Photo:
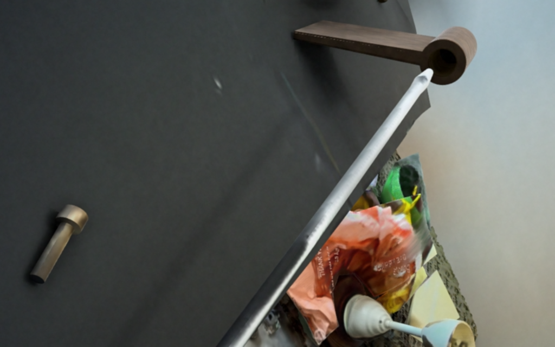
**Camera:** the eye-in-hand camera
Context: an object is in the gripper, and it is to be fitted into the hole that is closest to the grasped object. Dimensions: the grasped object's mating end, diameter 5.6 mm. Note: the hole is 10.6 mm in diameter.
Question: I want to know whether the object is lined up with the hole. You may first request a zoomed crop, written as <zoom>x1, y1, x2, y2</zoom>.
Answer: <zoom>380, 20, 480, 120</zoom>
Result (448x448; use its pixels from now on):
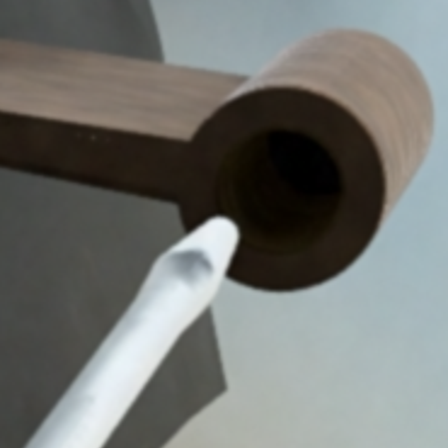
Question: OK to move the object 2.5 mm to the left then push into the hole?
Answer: Not yet. That move goes the wrong way. Tilt the object's back end 4 degrees to the right and 10 degrees toward the top of the picture, pivoting on its leading end. Move the object 2.5 mm to the right. Then guide it straight in.
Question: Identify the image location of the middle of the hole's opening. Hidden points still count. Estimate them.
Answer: [279, 190]
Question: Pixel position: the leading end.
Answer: [220, 234]
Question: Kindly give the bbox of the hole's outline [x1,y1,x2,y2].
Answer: [219, 129, 340, 250]
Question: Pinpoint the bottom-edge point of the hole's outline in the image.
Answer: [274, 250]
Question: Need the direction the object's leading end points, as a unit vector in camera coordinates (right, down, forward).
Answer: [0.42, -0.46, 0.78]
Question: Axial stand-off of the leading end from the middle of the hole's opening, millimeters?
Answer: Hard to tell when looking along the axis: roughly 1 to 29 mm. A side view would help.
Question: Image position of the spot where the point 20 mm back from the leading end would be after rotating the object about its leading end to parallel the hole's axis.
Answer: [177, 281]
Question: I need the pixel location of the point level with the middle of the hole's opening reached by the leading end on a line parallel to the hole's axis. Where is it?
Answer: [250, 201]
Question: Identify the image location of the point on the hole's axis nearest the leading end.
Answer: [251, 224]
